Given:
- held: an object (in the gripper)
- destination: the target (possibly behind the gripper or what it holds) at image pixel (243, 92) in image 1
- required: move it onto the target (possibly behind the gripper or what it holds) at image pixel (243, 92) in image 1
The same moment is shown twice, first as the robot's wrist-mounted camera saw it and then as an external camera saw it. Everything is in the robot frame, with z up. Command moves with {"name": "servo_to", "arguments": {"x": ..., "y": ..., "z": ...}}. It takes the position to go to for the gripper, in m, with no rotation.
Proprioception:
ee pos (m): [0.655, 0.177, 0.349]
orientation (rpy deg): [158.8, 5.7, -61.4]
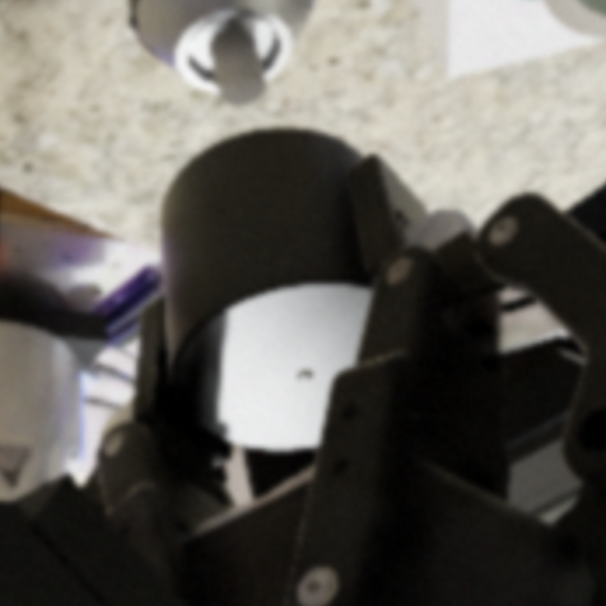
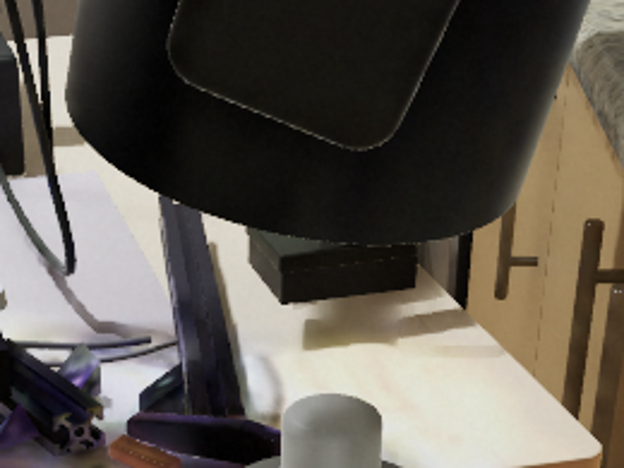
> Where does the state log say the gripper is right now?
[0.655, 0.177, 0.349]

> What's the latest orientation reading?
[158.8, 5.7, -61.4]
